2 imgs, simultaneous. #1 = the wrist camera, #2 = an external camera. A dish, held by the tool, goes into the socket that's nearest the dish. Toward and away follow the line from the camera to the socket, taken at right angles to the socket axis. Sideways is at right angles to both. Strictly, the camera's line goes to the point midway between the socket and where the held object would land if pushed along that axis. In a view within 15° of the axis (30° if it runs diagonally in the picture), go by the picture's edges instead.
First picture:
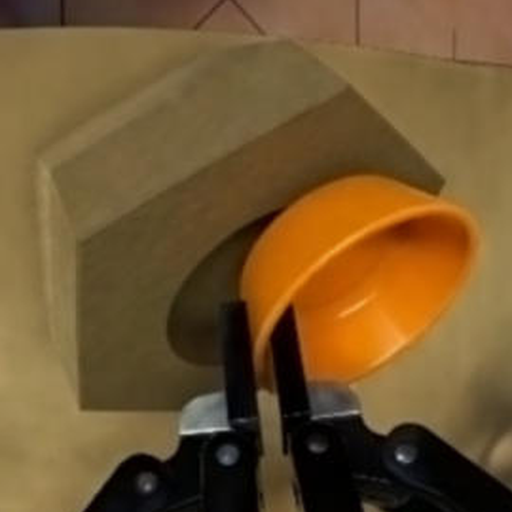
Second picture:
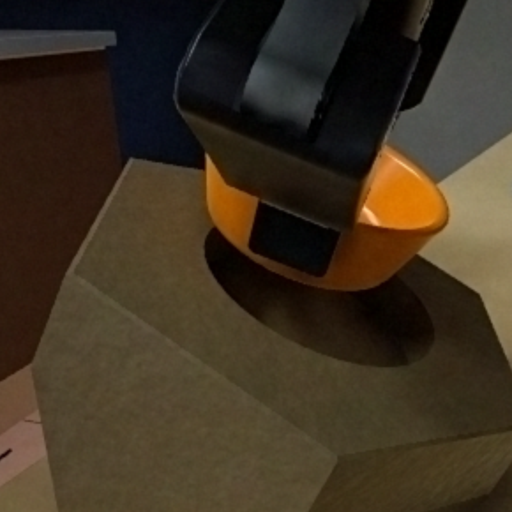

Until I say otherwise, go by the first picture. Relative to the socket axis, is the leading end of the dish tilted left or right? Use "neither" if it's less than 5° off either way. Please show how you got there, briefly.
Leading end at (326, 251)
20 mm back along its center line: (361, 296)
If it were straight, that would be at (364, 296)
The difference has a component of 2.3 px left
At about 3.41 px/mm, that's 2.3 / 3.41 = 0.7 mm
Its back end leans asin(0.7 / 20) = 2° that way, so its leading end points right
Answer: neither
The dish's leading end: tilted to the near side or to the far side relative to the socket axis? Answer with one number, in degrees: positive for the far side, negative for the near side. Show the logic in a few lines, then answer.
If it were straight, the dish would be seen about 59° from end-on
It's seen about 56° from end-on
Its back end leans 59 - 56 = 3° to the near side, so its leading end points to the far side
Answer: 3
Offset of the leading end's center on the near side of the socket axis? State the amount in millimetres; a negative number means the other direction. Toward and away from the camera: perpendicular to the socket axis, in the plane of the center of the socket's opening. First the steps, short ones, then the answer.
The first picture: leading end at (326, 251), socket at (271, 292)
The second picture: leading end at (302, 235), socket at (325, 285)
Let g be the gap along the axis, d the offset away from the first picture's camera, and s the offset to the right in the first picture
s ≈ 21.6 mm
In the first picture it looks -0.3 mm out along the axis: 0.86 g + 0.51 d - 0.04 s = -0.3
In the second picture it looks -13.7 mm across the axis (right is positive): 0.89 d - 0.45 s = -13.7
Solving: g = 3.3 mm, d = -4.5 mm
Answer: 4.5
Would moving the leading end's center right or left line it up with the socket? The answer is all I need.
left
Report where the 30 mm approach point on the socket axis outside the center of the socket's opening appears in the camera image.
(323, 363)
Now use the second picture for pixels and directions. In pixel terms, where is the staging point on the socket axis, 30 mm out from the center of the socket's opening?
(369, 200)
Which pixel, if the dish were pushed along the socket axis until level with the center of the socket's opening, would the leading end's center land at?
(298, 243)
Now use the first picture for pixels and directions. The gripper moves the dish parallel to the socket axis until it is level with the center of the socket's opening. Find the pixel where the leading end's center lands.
(320, 244)
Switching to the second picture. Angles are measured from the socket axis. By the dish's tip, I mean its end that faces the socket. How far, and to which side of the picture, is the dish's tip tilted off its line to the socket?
2° to the right
